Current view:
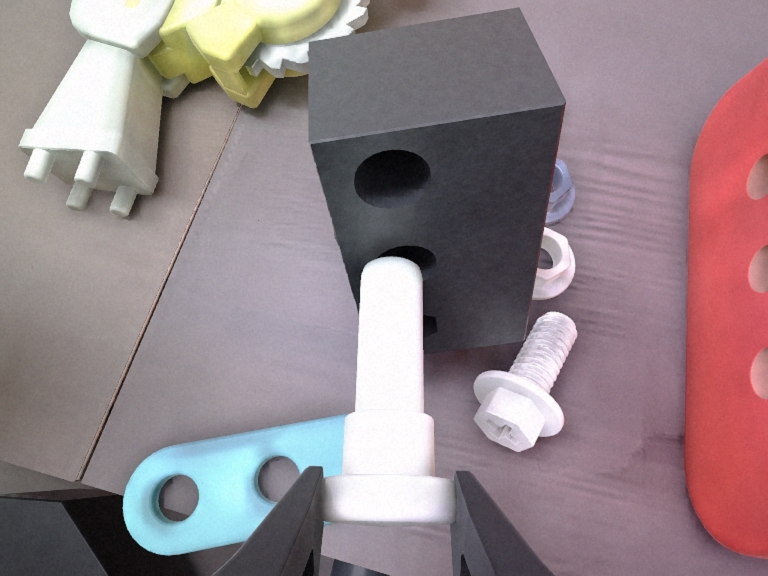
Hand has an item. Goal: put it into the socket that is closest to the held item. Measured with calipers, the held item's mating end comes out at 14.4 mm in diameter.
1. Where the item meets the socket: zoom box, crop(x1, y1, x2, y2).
crop(260, 200, 570, 510)
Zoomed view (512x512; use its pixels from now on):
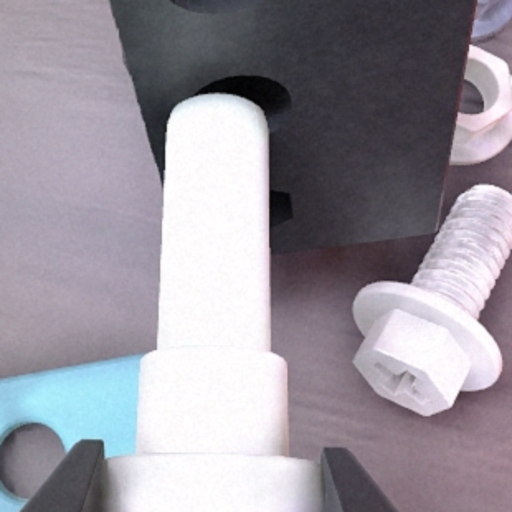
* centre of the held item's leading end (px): (217, 110)
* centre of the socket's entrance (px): (239, 110)
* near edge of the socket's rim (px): (235, 75)
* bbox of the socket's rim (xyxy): [186, 75, 291, 142]
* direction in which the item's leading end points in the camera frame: [0.02, -0.91, 0.42]
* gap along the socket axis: 2 mm
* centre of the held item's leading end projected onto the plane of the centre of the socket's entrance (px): (216, 101)
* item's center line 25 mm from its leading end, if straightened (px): (236, 262)

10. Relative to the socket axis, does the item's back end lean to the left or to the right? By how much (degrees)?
left, 7°

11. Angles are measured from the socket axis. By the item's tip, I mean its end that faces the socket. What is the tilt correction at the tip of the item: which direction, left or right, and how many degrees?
Left, 7°

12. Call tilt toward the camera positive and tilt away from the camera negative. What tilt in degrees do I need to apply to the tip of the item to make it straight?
-12°

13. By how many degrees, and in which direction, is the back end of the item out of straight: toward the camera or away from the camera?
12°, away from the camera

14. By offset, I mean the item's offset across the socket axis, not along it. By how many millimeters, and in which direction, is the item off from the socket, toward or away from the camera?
3 mm toward the camera

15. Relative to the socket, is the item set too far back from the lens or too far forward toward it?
Too far forward toward the lens, 3 mm.

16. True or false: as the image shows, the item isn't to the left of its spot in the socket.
False

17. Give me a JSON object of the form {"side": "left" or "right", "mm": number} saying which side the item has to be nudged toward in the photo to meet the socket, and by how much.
{"side": "right", "mm": 3}
